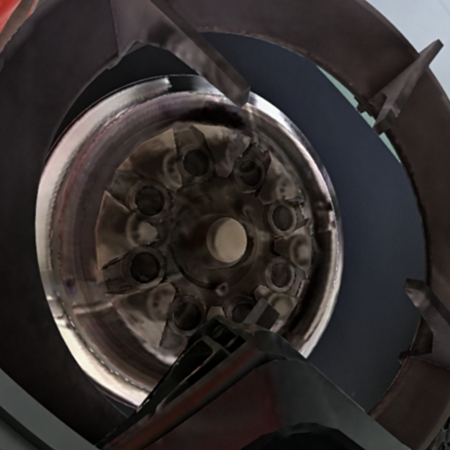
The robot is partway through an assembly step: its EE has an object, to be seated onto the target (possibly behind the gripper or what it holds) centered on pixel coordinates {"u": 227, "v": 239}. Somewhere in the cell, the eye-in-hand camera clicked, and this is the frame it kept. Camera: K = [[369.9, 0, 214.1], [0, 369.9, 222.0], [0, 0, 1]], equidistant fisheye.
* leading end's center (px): (274, 227)
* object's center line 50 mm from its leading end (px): (350, 193)
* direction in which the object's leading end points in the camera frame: [-0.38, 0.24, 0.89]
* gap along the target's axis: 5.36 cm
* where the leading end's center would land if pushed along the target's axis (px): (221, 234)
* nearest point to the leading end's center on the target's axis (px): (281, 233)
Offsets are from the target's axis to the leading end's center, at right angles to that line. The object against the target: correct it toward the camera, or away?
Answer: away
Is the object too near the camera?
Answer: Yes
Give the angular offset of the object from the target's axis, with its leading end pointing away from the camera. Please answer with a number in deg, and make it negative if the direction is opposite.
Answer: 1
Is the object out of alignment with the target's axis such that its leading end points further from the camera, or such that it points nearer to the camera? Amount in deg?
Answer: further, 1 deg
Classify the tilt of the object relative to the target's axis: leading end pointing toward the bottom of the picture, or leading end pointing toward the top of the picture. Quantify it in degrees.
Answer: down, 9 deg
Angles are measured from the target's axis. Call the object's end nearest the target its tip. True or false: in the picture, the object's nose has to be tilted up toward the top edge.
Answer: True
